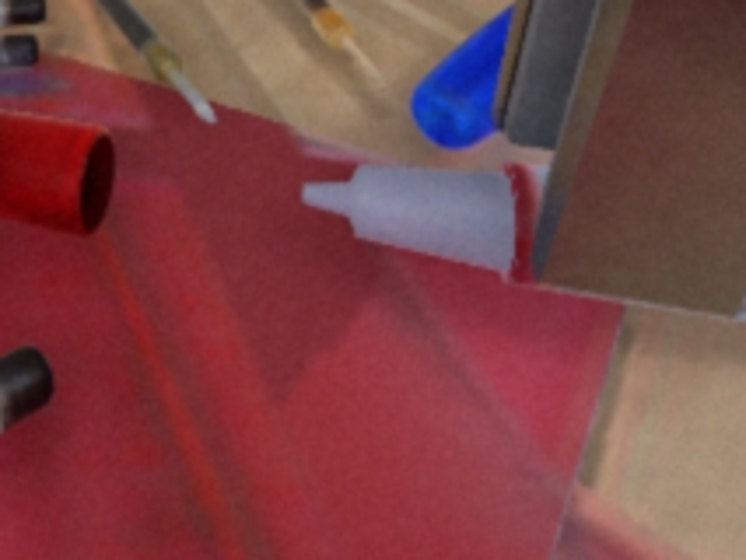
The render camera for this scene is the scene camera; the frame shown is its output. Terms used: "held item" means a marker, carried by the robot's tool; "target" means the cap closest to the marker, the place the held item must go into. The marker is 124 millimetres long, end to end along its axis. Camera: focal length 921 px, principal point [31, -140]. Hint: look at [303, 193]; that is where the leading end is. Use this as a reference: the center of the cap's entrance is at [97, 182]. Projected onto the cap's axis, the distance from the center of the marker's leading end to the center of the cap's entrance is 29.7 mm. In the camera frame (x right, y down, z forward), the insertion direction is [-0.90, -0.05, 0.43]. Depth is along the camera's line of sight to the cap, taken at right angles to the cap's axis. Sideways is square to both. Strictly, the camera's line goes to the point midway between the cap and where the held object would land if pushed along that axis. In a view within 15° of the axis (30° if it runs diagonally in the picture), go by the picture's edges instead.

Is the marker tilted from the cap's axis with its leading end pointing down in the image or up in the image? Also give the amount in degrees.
3° down
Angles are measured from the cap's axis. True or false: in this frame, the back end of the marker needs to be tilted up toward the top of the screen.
False
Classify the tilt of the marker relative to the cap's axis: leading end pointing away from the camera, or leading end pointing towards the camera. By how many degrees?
9° towards
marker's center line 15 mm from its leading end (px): [424, 211]
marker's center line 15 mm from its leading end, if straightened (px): [425, 217]
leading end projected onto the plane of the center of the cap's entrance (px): [95, 152]
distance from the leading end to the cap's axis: 5.3 mm
